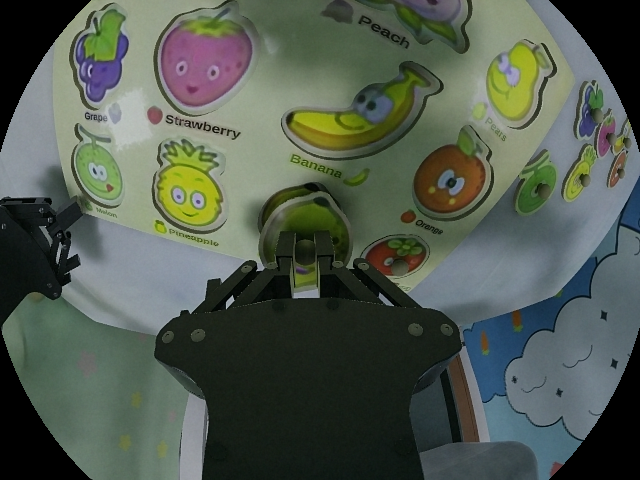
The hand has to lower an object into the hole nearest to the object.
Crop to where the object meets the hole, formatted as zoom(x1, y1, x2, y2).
zoom(220, 110, 430, 320)
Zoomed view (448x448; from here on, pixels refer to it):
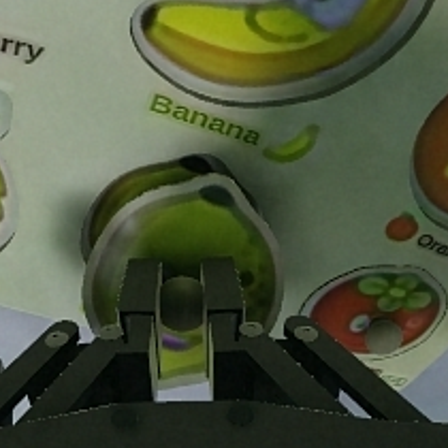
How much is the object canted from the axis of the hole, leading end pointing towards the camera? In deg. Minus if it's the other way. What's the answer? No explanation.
-25
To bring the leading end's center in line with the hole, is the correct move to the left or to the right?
Left
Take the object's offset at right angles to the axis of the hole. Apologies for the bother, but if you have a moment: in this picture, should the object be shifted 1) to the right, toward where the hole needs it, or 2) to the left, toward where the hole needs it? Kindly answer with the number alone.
2
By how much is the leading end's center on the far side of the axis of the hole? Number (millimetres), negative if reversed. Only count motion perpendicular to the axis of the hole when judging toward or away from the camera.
-0.7
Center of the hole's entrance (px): [172, 245]
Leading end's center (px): [183, 287]
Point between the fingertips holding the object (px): [182, 290]
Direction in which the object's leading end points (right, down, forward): [-0.06, -0.33, 0.94]
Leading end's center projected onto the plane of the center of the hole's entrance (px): [183, 244]
